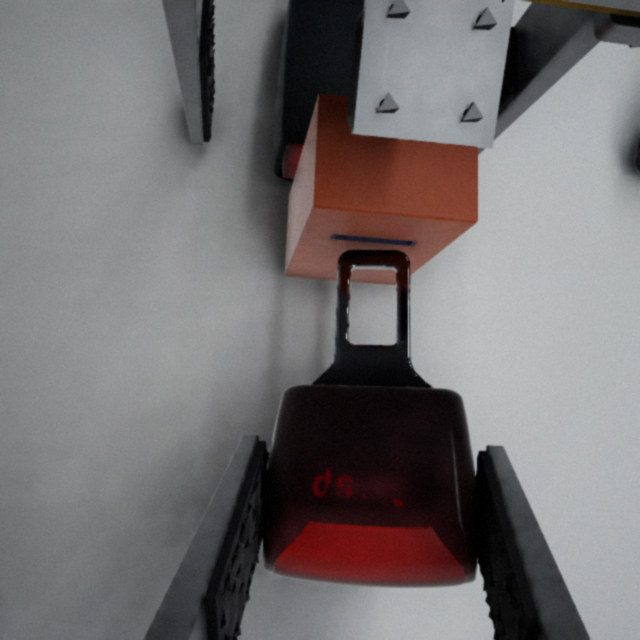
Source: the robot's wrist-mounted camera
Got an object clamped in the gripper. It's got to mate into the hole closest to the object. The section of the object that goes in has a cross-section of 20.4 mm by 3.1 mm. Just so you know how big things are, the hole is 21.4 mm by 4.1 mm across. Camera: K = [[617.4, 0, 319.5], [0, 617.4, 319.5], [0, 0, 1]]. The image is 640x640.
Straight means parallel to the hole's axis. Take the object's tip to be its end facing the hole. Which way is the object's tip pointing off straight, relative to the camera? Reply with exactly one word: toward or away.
away
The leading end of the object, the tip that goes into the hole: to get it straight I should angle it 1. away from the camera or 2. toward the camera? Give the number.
2
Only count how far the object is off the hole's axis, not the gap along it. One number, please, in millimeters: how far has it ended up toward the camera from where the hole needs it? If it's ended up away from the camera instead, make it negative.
-5 mm
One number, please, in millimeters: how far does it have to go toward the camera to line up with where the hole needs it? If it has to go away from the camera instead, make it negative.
+5 mm
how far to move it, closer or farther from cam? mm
closer, 5 mm
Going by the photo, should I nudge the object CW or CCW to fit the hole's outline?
Nudge it 13° CW.
